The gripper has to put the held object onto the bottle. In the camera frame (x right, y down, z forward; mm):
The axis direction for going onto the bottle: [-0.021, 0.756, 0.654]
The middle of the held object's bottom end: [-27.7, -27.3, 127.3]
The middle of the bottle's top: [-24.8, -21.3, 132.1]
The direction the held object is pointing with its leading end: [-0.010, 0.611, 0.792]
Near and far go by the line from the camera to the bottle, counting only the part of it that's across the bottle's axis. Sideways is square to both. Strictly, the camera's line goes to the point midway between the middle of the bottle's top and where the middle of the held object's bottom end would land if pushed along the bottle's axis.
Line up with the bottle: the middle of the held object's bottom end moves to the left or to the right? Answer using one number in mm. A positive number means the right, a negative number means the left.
3
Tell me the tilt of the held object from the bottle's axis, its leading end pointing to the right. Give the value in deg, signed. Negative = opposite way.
3
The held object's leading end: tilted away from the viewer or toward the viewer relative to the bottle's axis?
Away
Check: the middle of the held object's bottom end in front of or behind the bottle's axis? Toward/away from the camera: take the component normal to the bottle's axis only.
Behind
